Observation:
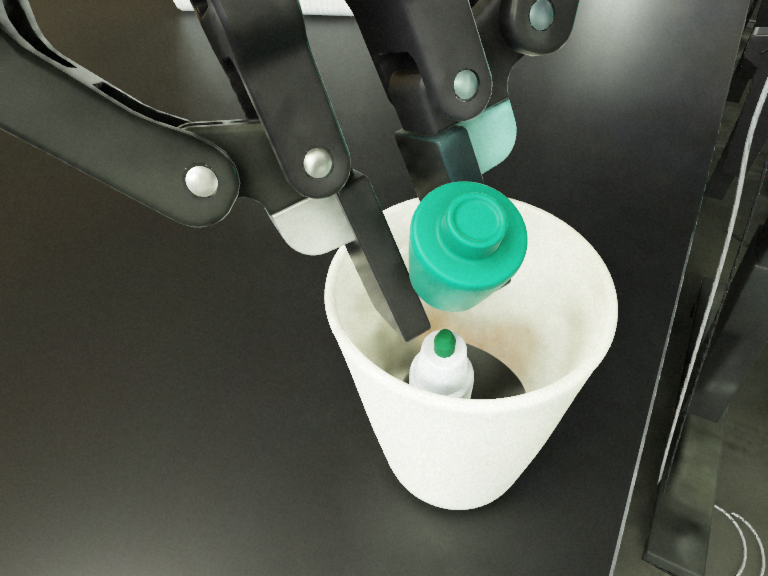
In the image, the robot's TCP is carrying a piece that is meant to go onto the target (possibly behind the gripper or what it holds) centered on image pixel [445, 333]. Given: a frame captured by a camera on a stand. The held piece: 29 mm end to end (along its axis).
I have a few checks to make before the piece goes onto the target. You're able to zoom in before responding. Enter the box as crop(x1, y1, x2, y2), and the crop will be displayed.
crop(290, 120, 590, 420)
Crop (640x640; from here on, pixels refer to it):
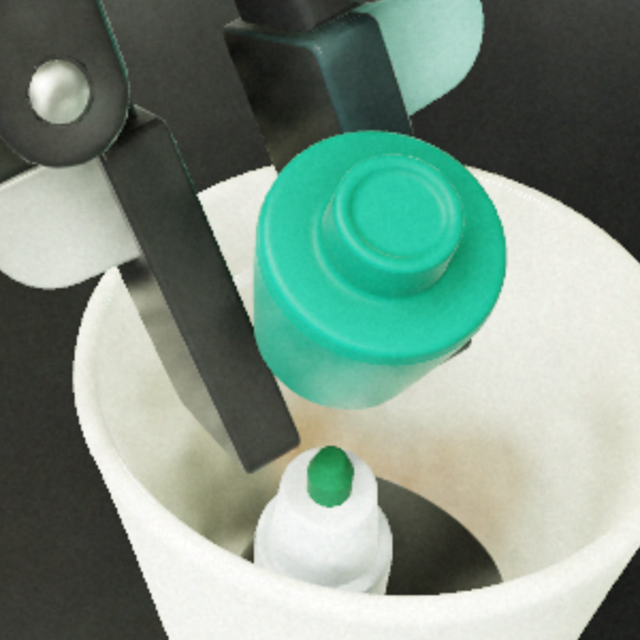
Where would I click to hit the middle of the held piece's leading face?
(339, 329)
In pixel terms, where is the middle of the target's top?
(331, 455)
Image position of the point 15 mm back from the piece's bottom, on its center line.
(369, 280)
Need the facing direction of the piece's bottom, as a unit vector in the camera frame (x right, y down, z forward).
[-0.04, 0.24, 0.97]
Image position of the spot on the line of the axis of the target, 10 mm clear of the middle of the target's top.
(332, 397)
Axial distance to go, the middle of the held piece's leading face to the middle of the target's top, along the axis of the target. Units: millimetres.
20 mm
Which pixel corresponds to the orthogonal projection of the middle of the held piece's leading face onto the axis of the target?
(333, 332)
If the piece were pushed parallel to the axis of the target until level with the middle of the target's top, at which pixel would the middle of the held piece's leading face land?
(336, 453)
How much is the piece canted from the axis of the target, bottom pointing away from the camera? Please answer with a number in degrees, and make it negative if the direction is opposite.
27
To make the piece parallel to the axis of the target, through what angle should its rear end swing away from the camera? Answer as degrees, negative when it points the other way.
27
